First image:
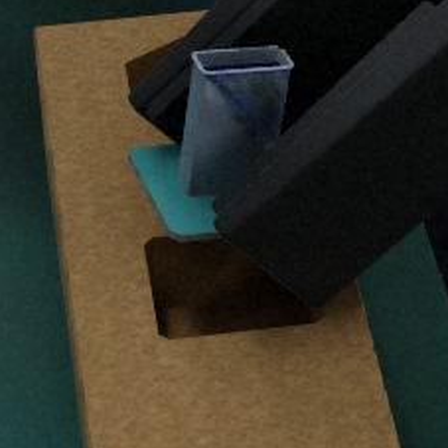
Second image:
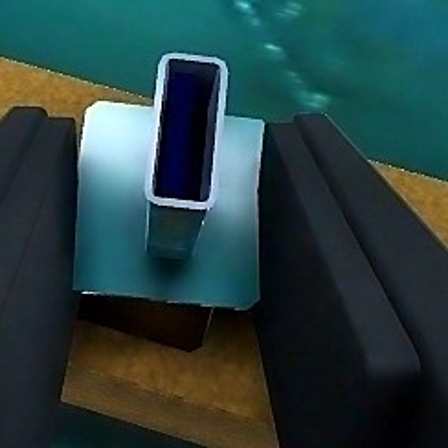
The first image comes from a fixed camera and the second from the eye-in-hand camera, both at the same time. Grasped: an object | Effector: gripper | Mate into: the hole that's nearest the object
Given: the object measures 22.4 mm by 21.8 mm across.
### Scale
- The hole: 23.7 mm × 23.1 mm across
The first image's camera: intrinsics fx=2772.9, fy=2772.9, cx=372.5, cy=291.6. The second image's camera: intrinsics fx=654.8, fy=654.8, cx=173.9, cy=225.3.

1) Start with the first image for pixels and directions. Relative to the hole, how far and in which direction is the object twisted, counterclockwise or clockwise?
It's twisted 11° counterclockwise.

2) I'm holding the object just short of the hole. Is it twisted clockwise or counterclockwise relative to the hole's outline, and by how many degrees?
Counterclockwise, 11 degrees.

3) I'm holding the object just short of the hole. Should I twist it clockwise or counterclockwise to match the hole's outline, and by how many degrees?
Clockwise, 11 degrees.

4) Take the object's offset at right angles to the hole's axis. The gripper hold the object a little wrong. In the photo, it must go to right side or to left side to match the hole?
Right side

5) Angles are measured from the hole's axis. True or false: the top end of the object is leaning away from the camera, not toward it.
True

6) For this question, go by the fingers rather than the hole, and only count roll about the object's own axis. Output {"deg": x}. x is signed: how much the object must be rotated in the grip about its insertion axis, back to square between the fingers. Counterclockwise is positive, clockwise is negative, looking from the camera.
{"deg": 5}

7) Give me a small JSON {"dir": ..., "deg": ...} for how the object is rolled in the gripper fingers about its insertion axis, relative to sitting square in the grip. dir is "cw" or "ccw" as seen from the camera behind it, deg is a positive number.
{"dir": "cw", "deg": 5}

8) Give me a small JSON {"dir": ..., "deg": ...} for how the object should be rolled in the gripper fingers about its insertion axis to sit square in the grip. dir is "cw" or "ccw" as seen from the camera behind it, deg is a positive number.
{"dir": "ccw", "deg": 5}

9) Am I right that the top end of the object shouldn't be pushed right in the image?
Yes

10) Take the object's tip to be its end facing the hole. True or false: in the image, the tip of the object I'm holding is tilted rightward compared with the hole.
False

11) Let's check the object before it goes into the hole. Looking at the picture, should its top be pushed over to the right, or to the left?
Left

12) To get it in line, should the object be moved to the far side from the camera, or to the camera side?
To the camera side, 3 mm.
